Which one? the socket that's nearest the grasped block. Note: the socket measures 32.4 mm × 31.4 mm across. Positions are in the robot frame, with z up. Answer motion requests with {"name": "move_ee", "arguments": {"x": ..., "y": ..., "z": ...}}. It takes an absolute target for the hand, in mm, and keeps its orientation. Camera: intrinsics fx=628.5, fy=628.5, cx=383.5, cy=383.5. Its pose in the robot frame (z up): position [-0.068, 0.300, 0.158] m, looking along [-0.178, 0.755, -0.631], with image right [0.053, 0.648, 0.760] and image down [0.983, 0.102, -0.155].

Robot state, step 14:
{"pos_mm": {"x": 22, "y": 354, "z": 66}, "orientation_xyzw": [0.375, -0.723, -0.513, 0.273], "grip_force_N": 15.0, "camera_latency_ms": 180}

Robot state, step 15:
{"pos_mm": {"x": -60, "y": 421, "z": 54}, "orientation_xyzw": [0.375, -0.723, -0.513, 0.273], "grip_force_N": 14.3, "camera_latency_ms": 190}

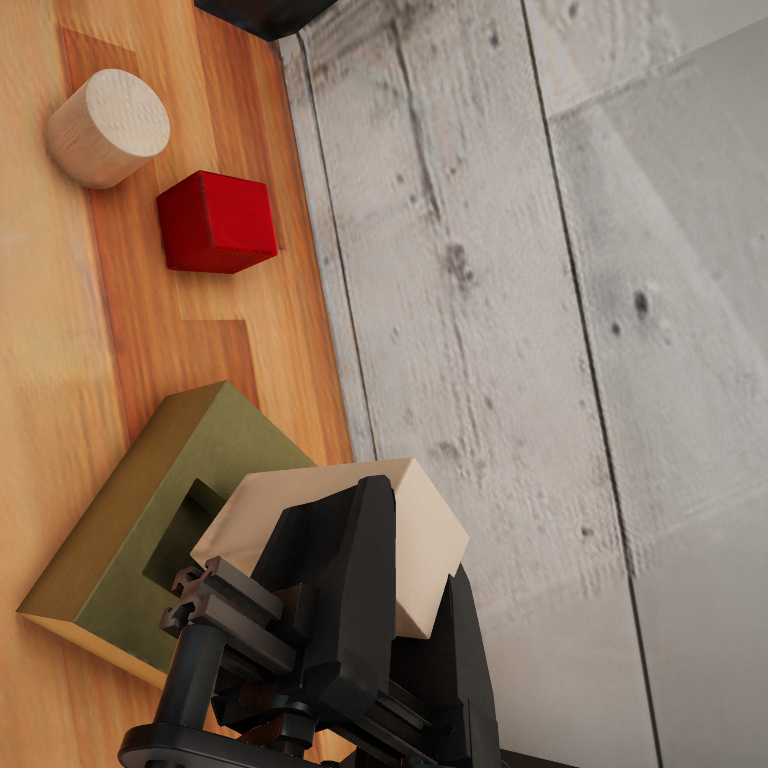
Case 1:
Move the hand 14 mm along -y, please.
{"name": "move_ee", "arguments": {"x": -60, "y": 407, "z": 54}}
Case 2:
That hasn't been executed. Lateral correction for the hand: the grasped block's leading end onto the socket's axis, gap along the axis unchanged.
{"name": "move_ee", "arguments": {"x": -59, "y": 417, "z": 54}}
